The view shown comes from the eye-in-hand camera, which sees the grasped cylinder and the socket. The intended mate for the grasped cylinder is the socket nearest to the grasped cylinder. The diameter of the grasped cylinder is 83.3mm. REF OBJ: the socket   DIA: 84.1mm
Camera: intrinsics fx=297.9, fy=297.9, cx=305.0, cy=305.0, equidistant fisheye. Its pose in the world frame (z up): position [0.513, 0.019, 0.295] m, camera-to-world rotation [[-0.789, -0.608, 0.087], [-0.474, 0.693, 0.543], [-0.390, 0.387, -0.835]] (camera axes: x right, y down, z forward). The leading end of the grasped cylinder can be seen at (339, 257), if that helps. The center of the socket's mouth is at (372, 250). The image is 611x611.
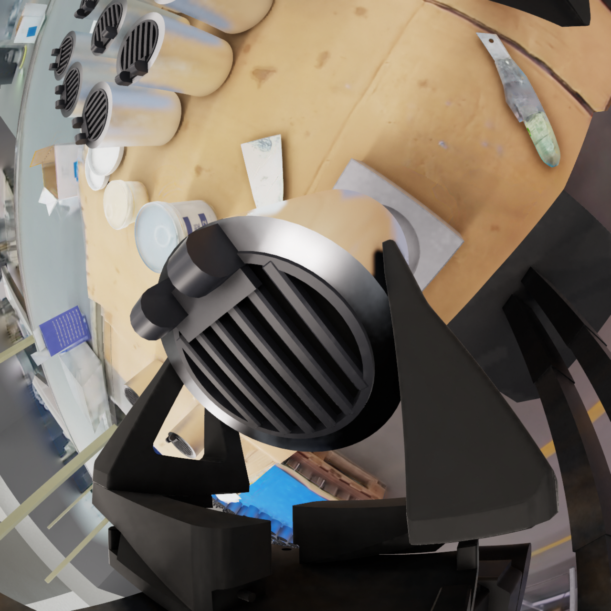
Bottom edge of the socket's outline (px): (368, 294)
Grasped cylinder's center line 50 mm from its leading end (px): (316, 287)
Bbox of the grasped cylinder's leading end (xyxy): [276, 189, 408, 319]
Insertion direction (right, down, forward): [0.39, -0.39, 0.84]

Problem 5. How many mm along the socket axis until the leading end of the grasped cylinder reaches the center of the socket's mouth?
Unclear from this far: about 77 to 105 mm. A closer look would settle it.
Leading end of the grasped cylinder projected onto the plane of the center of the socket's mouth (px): (367, 234)

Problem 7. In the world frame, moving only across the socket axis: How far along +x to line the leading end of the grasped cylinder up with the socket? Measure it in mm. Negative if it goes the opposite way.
-11.7

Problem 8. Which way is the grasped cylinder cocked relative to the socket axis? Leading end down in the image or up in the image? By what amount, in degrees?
Up, 1.1°

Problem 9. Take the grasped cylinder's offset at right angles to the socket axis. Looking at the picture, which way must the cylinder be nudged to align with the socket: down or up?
Down

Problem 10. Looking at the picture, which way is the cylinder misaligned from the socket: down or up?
Up

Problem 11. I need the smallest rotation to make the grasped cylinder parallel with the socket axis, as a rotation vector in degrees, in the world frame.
[-2, 5, 0]

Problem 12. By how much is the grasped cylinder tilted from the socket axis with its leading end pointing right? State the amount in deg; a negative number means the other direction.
-4.9

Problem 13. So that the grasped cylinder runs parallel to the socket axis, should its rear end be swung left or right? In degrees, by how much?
Left, 4.9°

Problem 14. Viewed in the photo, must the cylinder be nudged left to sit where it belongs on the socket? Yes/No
No

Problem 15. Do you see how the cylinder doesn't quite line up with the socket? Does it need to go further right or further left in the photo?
It needs to go further right.

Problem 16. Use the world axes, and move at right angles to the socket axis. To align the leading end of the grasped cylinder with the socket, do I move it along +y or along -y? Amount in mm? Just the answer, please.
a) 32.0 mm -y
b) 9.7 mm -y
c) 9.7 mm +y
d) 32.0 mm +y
c

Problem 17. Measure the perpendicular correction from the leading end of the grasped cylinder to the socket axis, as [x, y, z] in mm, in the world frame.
[-11.7, 9.7, 0.0]
